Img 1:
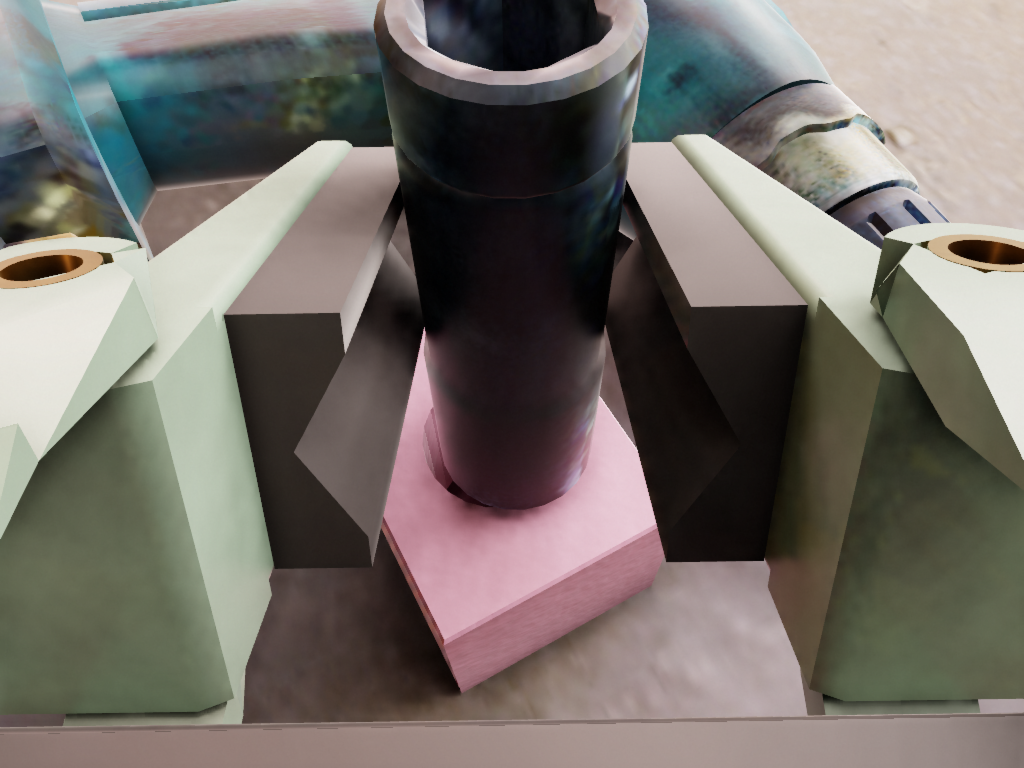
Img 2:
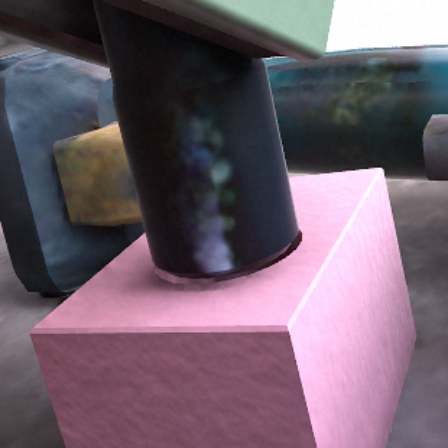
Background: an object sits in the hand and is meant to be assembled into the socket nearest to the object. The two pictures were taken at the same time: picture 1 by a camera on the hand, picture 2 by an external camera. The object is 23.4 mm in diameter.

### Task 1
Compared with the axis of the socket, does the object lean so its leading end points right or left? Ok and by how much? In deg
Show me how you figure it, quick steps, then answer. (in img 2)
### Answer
Leading end at [226, 250]
30 mm back along its center line: [184, 64]
If it were straight, that would be at [180, 65]
The difference has a component of 4.9 px right
At about 6.69 px/mm, that's 4.9 / 6.69 = 0.7 mm
Its tail end leans asin(0.7 / 30) = 1° that way, so its leading end points left
Answer: Left, 1 deg
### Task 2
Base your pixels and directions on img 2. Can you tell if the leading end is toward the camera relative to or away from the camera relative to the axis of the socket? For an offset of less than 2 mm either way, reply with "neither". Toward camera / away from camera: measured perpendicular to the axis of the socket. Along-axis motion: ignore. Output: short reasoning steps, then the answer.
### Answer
Img 2: leading end at [226, 250], socket at [228, 249]
Img 1: leading end at [515, 444], socket at [498, 436]
Let g be the gap along the axis, d the offset away from img 2's camera, and s the offset to the right in img 2
s ≈ -0.2 mm
In img 2 it looks -0.1 mm out along the axis: 0.94 g + 0.35 d = -0.1
In img 1 it looks 2.6 mm across the axis (right is positive): -0.79 d + 0.62 s = 2.6
Solving: g = 1.2 mm, d = -3.4 mm
Answer: Toward
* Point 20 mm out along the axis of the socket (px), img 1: [494, 370]
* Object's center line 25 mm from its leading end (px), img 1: [514, 355]
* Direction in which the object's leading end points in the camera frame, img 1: [0.01, 0.54, 0.84]
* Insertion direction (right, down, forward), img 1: [0.02, 0.51, 0.86]
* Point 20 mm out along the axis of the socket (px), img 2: [198, 132]
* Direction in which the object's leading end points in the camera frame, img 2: [0.22, 0.96, 0.19]
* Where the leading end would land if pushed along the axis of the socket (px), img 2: [228, 257]
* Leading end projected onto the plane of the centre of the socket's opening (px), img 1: [516, 448]
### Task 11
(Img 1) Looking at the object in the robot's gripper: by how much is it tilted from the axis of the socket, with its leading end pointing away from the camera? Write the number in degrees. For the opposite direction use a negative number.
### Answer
-1
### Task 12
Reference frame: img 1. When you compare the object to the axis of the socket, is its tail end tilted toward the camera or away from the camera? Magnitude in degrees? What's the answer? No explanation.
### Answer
Away, 1 deg
